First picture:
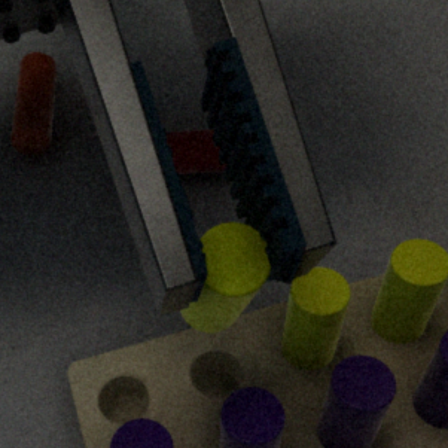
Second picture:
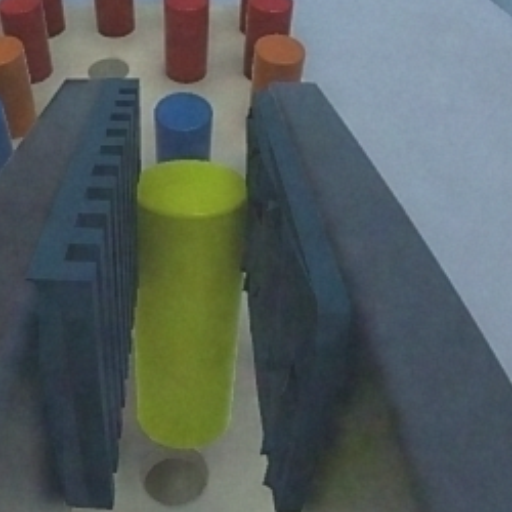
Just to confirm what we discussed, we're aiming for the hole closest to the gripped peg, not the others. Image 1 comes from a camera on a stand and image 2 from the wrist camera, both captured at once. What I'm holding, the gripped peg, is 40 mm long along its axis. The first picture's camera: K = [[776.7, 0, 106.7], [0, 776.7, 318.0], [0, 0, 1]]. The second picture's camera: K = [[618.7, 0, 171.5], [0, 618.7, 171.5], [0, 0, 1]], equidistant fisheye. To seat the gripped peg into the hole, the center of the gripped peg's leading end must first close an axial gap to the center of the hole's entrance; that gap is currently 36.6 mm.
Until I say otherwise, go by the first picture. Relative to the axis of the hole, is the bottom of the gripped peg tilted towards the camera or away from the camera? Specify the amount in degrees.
20.6° away
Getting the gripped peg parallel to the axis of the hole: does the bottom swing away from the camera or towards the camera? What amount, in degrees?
20.6° towards
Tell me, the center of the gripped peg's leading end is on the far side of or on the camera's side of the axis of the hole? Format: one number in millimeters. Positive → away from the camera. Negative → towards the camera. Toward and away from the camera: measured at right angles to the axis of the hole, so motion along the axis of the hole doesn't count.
-0.6
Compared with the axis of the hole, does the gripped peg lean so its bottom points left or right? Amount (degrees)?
6.4° left
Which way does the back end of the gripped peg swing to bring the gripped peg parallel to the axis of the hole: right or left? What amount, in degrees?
6.4° left
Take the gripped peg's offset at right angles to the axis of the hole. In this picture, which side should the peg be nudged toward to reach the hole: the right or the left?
It should be nudged toward the right.
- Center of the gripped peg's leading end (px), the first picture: (209, 303)
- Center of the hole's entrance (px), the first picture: (215, 372)
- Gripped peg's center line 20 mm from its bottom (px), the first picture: (220, 283)
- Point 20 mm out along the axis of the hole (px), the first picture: (216, 336)
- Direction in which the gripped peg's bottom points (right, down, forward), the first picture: [0.02, 0.18, 0.98]
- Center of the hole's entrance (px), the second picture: (174, 473)
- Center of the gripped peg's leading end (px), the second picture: (184, 415)
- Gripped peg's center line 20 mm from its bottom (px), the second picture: (187, 317)
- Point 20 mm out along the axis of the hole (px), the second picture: (173, 446)
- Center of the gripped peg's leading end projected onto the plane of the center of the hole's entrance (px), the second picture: (182, 473)
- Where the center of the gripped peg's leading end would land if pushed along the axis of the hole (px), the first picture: (209, 374)
